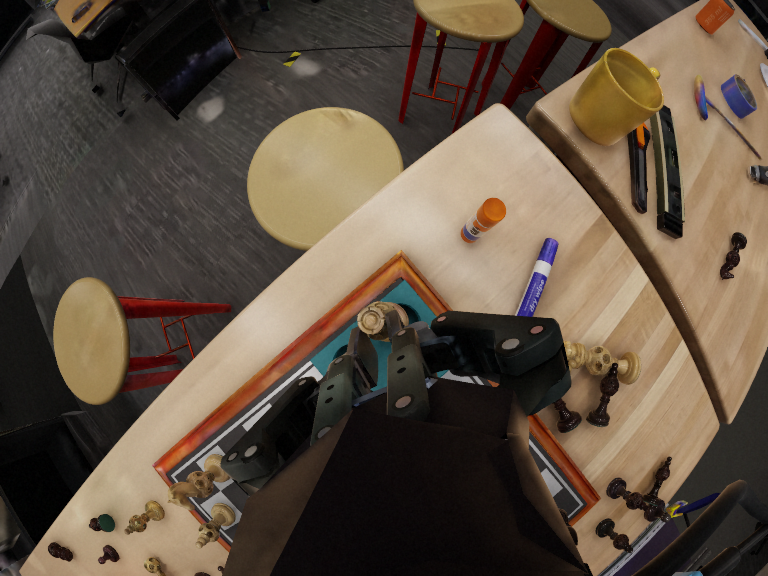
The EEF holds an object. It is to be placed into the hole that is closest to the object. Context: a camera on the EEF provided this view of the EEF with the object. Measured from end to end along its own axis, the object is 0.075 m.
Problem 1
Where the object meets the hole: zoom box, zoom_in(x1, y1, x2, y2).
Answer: zoom_in(360, 260, 470, 370)
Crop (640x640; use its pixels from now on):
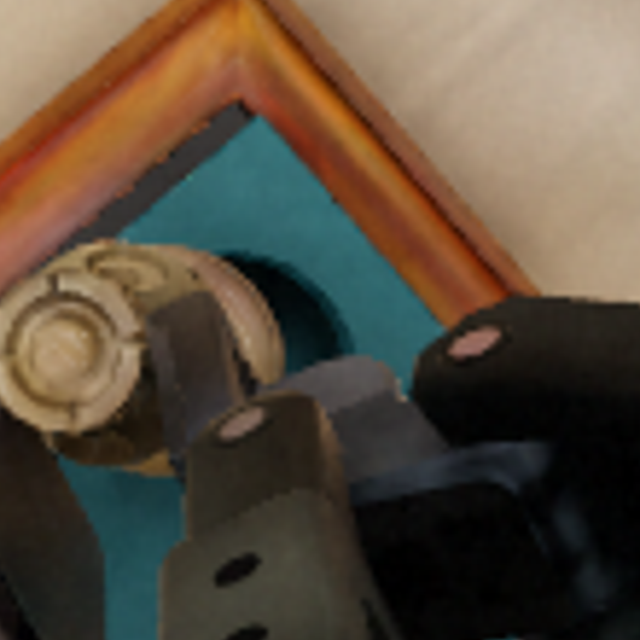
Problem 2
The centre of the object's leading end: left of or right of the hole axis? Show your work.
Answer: Leading end at (169, 360), hole at (236, 372)
Gap along the axis ≈ 7.6 mm
Pushed straight in, it lands at (168, 360)
Its miss has a component of 68.8 px left
Scale that way ≈ 7.4 px/mm
Offset = 68.8 / 7.4 = 9.3 mm
So: Left
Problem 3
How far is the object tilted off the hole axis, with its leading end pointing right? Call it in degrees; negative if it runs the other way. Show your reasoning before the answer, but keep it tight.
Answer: Leading end at (169, 360)
50 mm back along its center line: (104, 349)
If it were straight, that would be at (178, 365)
The difference has a component of 74.1 px left
At about 9.47 px/mm, that's 74.1 / 9.47 = 7.8 mm
Its tail end leans asin(7.8 / 50) = 9° that way, so its leading end points right
So: 9
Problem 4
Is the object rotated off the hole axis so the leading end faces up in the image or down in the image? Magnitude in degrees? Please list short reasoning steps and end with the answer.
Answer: Leading end at (169, 360)
50 mm back along its center line: (104, 349)
If it were straight, that would be at (178, 365)
The difference has a component of 16.4 px up in the image
At about 9.45 px/mm, that's 16.4 / 9.45 = 1.7 mm
Its tail end leans asin(1.7 / 50) = 2° that way, so its leading end points down in the image
So: Down, 2°
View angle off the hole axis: 3°
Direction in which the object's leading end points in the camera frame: [0.15, 0.12, 0.98]
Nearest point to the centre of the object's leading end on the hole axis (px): (240, 373)
